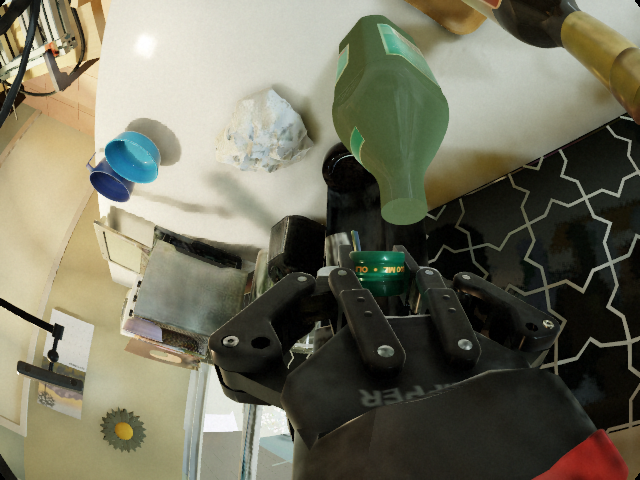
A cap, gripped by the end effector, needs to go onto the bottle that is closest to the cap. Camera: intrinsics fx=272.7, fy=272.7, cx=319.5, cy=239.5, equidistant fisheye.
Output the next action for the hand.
Swing the cap's rear end 3 degrees to the right and 26 degrees nearer to the camera, pivoting on its leading end. Move the cap 16.1 mm to the right and 15.9 mm nearer to the camera. Then guide it straight on.
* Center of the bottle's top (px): (404, 212)
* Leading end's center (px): (377, 251)
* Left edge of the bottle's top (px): (380, 213)
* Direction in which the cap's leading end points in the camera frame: [0.02, -1.00, 0.05]
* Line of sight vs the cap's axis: 89 degrees
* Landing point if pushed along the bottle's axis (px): (376, 229)
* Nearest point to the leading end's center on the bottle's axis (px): (406, 235)
